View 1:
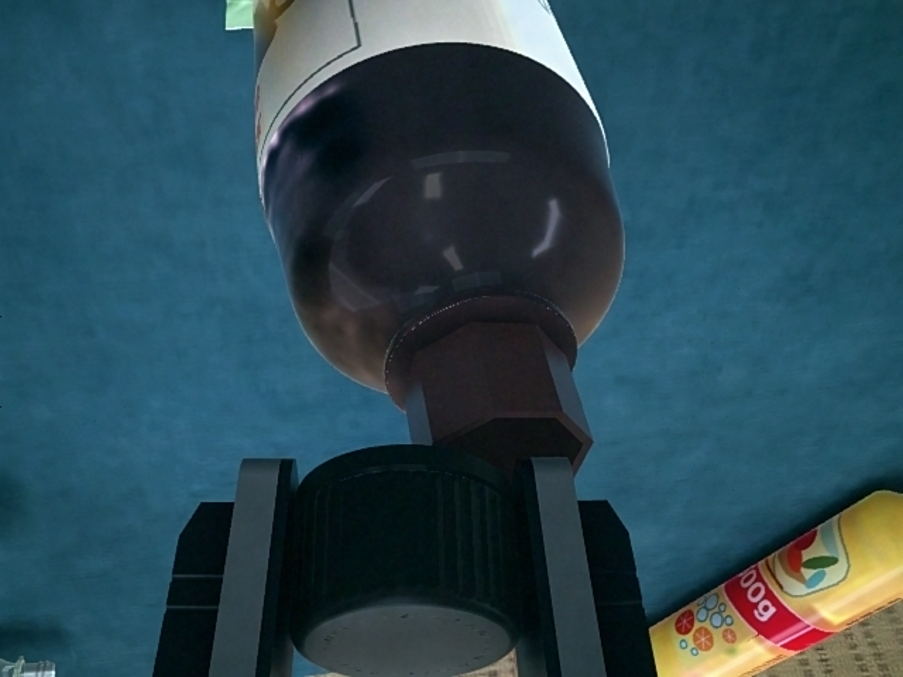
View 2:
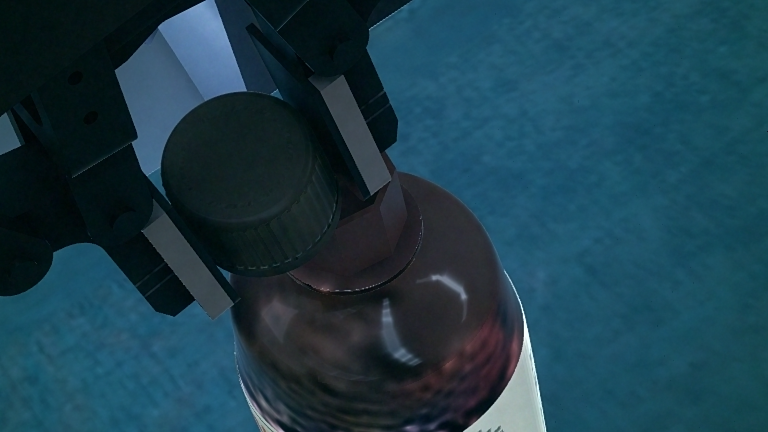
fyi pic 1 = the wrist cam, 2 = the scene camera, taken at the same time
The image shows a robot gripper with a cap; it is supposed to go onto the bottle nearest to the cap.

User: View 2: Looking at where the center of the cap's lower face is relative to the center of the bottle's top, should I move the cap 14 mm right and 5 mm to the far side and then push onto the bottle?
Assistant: No. Swing the cap's back end 5 degrees right and 7 degrees to the far side, pivoting on its leading end. Then make that move, and guide it straight on.
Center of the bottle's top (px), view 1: (506, 463)
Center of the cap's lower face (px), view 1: (405, 502)
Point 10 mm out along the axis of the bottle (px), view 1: (520, 525)
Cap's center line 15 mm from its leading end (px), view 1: (407, 609)
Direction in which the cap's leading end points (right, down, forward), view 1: [-0.04, -0.80, 0.60]
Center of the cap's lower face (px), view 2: (264, 206)
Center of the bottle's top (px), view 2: (331, 176)
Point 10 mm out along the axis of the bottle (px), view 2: (321, 146)
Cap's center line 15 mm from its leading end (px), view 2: (242, 169)
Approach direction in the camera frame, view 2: [0.16, 0.57, 0.81]
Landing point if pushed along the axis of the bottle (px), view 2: (269, 219)
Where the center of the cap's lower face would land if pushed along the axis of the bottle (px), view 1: (401, 475)
